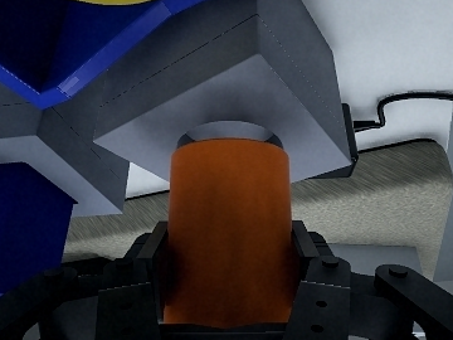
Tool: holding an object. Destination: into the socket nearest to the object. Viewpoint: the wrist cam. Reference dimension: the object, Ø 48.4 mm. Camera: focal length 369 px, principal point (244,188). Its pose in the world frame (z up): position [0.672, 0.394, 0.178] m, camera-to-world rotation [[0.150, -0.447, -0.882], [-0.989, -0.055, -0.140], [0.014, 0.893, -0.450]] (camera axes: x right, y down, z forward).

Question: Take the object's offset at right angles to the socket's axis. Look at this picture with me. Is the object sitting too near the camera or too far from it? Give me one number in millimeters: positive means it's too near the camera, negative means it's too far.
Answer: +23.3 mm
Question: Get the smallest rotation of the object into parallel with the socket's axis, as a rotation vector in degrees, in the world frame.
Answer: [-2, 12, 0]
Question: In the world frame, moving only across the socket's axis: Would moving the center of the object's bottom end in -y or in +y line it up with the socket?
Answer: -y
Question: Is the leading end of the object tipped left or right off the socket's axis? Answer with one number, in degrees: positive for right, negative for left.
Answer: 0
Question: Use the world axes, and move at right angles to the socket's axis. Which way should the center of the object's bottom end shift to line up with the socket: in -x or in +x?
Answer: -x
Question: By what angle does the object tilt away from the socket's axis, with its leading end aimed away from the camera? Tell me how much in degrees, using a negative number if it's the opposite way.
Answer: -12
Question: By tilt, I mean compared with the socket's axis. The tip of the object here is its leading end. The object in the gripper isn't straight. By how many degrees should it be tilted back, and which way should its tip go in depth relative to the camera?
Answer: 12°, tip away from the camera
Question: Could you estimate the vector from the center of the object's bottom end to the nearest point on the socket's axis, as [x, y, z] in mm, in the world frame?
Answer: [-23.2, -2.5, 0.0]
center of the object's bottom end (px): (230,160)
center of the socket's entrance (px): (230,154)
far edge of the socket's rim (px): (229,179)
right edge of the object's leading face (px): (288,160)
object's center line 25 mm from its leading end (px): (230,219)
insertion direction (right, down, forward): [-0.01, -0.89, 0.45]
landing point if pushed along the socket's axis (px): (230,125)
